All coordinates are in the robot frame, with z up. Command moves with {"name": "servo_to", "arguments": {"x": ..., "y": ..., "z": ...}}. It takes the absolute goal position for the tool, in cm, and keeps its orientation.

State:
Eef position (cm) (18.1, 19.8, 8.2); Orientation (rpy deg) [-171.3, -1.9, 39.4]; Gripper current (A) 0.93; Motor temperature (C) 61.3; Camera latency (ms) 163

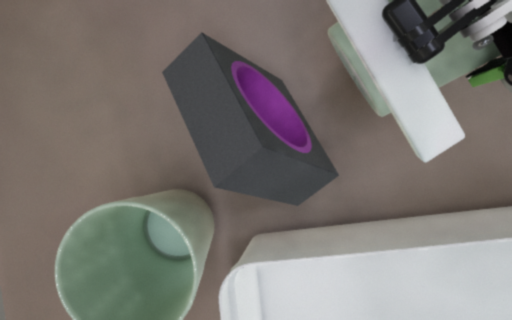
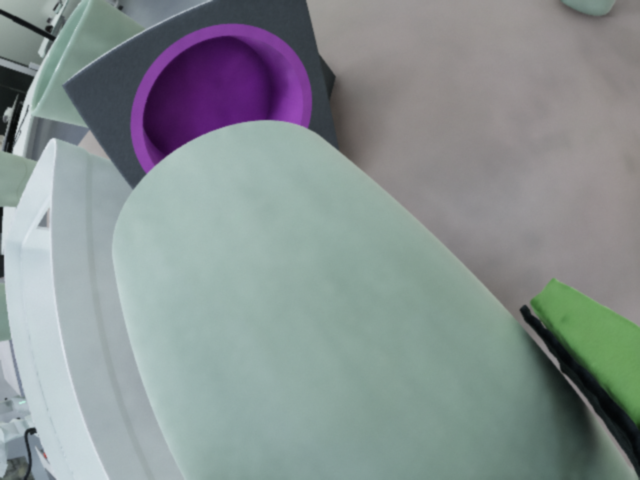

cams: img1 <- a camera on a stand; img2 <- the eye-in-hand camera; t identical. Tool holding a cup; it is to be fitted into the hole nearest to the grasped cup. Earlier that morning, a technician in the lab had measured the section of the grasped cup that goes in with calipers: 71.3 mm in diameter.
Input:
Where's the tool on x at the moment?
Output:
18.1

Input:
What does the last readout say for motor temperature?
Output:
61.3 C
